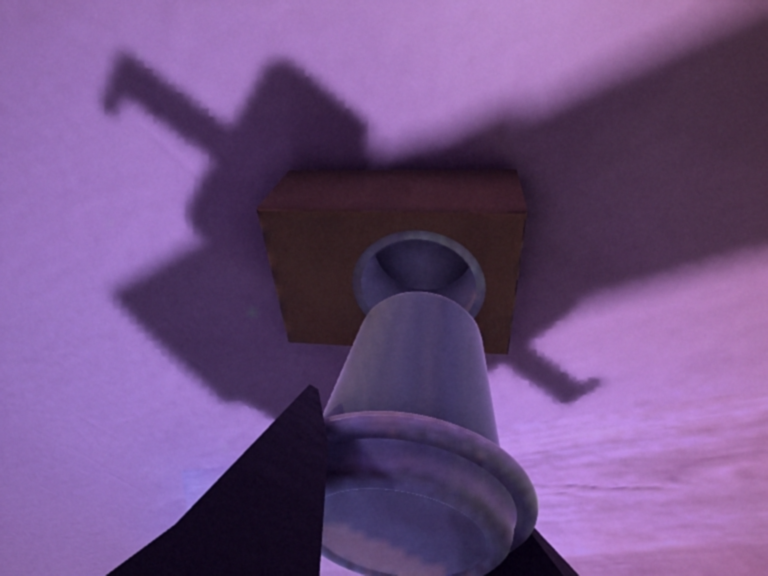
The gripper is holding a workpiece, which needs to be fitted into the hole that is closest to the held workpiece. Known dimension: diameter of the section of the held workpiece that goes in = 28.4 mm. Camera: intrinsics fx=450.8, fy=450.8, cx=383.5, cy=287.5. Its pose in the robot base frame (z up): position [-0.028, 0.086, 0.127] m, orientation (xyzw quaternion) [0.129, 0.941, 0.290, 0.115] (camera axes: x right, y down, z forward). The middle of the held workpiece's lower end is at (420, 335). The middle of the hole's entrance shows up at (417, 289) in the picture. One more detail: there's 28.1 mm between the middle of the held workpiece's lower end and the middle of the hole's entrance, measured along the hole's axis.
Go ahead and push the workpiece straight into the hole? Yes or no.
No. Shift the workpiece 2 mm left and 9 mm to the far side. Then guide it straight in.

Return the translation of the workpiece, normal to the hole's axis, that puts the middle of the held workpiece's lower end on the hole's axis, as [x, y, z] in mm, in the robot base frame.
[5.2, 7.3, 0.0]

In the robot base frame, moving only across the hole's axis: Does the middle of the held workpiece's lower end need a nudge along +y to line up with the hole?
Yes

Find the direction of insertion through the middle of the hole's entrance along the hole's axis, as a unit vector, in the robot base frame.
[0.00, 0.00, -1.00]

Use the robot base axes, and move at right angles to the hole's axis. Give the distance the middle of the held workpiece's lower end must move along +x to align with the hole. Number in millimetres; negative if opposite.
5
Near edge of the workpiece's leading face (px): (427, 288)
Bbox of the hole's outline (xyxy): [361, 239, 476, 333]
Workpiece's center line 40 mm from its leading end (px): (396, 527)
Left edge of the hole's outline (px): (361, 282)
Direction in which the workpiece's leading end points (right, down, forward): [0.15, -0.59, 0.80]
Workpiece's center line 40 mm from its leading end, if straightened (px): (398, 525)
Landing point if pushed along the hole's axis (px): (429, 263)
